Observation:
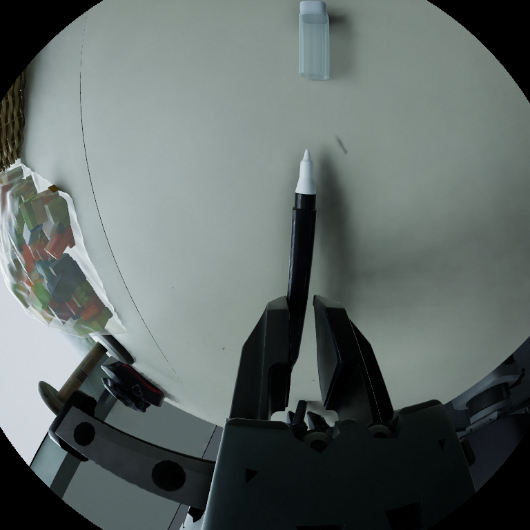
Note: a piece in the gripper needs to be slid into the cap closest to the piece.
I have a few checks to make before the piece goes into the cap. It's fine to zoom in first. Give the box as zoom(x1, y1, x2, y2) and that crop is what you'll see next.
zoom(170, 20, 380, 230)
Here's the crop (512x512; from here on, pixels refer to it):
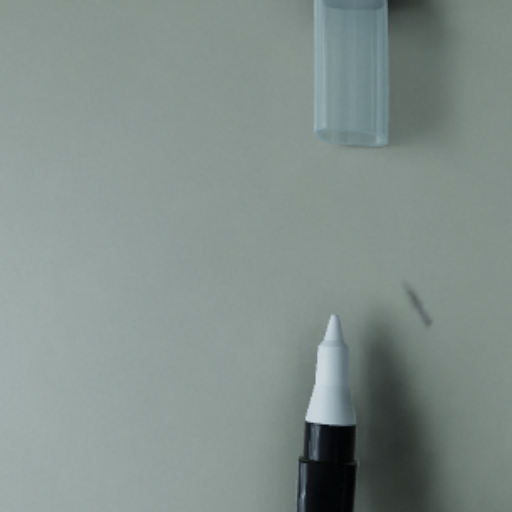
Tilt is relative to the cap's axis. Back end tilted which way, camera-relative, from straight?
Toward the camera.
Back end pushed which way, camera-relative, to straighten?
Away from the camera.
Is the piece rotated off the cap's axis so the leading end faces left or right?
left
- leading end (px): x=335, y=313
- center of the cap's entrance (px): x=352, y=137
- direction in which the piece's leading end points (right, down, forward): [0.01, -0.90, -0.44]
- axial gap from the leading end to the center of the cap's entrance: 29 mm
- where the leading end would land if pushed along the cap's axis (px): x=341, y=136
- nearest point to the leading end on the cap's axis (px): x=345, y=314
